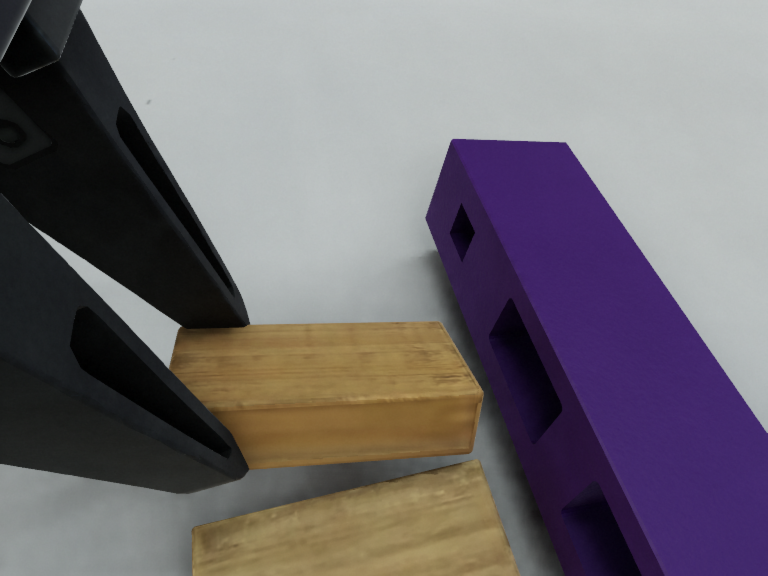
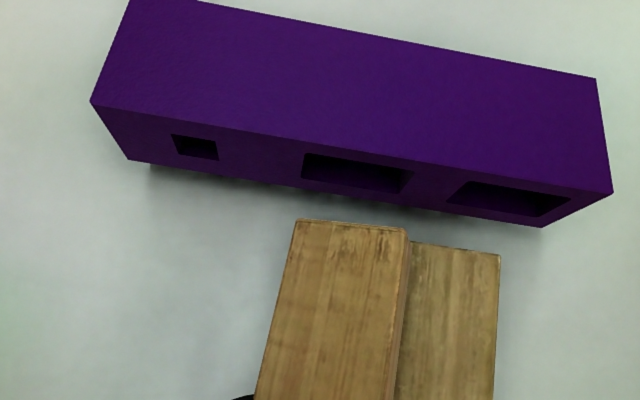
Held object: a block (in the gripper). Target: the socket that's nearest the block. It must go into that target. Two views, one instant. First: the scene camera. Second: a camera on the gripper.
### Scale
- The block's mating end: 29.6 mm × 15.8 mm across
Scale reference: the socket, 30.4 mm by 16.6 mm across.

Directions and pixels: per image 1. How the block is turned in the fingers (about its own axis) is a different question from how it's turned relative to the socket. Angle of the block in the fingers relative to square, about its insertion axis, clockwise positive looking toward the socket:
-24.3°
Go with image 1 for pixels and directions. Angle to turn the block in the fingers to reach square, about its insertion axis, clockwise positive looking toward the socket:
+24.3°
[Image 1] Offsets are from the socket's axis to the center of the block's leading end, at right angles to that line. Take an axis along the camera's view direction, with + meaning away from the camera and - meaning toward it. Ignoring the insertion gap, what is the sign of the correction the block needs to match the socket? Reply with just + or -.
+
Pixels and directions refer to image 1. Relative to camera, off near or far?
Near
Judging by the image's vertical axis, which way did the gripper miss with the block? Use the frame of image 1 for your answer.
Down
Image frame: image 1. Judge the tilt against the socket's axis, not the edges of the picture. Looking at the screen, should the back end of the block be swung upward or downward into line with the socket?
downward
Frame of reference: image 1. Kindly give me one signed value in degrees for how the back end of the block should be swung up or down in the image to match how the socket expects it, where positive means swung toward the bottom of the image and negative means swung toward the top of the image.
+3.1°
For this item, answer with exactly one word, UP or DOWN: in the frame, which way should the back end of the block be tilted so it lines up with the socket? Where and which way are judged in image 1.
DOWN
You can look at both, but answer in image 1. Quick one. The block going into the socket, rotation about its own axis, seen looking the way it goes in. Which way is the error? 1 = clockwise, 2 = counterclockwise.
2
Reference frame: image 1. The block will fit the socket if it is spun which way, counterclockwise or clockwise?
clockwise
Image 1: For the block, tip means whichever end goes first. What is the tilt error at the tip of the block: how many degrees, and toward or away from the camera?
3.6° toward the camera
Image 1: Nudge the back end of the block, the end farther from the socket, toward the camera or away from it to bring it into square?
Toward the camera
